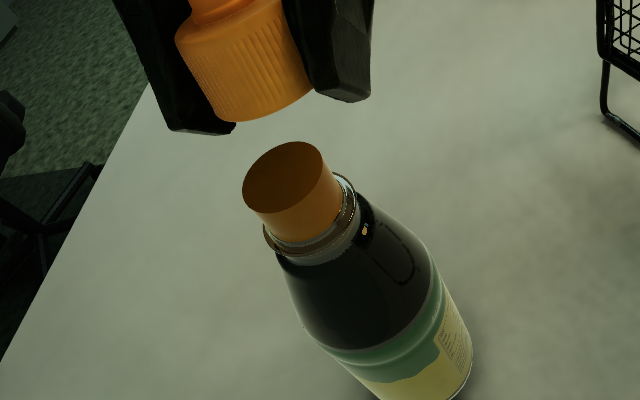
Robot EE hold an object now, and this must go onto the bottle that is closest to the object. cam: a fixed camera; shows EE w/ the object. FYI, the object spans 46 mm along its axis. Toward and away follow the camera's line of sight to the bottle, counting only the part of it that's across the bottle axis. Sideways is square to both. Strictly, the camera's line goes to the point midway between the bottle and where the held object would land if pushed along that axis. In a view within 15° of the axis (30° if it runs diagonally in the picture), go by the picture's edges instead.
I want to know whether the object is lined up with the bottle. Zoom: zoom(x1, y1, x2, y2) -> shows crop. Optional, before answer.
zoom(110, 0, 420, 310)
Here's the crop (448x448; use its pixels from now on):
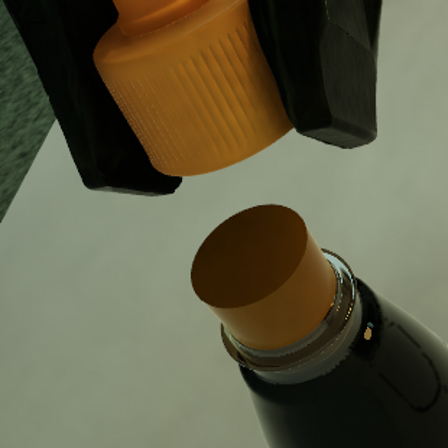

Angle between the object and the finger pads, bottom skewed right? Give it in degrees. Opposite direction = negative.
0.8

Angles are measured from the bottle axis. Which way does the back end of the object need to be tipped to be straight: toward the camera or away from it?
The back end needs to be tipped toward the camera.

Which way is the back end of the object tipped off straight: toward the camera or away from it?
The back end is tipped away from the camera.

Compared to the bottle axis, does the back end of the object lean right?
Yes

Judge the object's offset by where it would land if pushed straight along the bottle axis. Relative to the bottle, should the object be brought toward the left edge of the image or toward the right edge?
It should be brought toward the left edge.

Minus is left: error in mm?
12.2 mm

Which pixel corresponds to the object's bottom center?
(236, 117)

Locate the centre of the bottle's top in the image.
(247, 254)

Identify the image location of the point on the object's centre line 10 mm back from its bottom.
(207, 63)

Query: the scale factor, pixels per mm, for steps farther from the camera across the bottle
3.4

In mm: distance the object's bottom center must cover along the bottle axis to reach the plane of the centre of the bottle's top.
28.5 mm

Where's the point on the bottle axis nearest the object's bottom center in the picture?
(170, 151)

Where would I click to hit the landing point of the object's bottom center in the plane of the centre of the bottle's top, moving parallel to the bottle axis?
(305, 226)
